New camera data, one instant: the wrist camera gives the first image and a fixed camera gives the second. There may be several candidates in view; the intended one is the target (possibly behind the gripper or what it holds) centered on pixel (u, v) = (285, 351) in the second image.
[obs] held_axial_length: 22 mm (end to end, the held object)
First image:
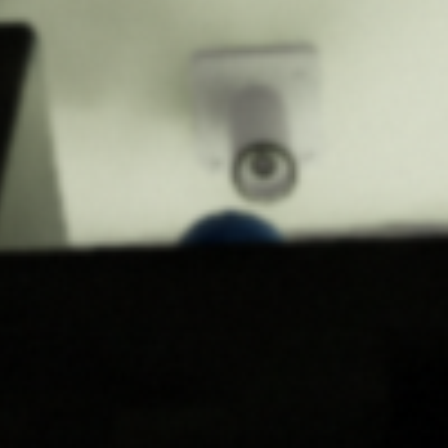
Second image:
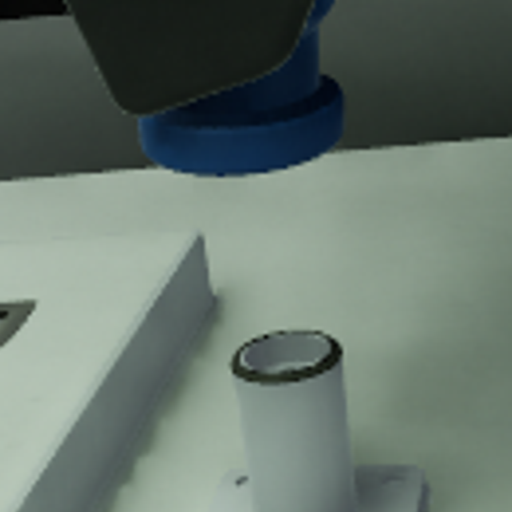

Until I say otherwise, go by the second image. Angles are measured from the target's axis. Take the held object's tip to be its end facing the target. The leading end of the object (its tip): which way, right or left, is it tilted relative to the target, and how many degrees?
Left, 4°

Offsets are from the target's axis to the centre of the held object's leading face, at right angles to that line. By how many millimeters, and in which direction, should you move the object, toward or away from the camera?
5.4 mm toward the camera

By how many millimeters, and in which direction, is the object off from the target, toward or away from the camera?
5.4 mm away from the camera

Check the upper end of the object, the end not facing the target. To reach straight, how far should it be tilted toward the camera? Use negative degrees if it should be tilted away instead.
-2°

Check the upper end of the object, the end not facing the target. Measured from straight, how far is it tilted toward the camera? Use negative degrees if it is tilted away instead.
2°
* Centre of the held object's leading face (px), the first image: x=231, y=269
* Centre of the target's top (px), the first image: x=264, y=175
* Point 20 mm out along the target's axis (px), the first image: x=275, y=279
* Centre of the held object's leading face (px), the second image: x=242, y=142
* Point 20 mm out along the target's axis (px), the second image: x=250, y=78
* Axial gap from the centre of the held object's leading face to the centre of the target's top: 14.4 mm
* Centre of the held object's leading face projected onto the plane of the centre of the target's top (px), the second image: x=266, y=325
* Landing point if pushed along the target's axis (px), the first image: x=227, y=195

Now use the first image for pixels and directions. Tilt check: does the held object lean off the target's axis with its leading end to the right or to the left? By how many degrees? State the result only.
Left, 1 degree

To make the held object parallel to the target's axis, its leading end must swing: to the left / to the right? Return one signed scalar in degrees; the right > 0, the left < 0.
1
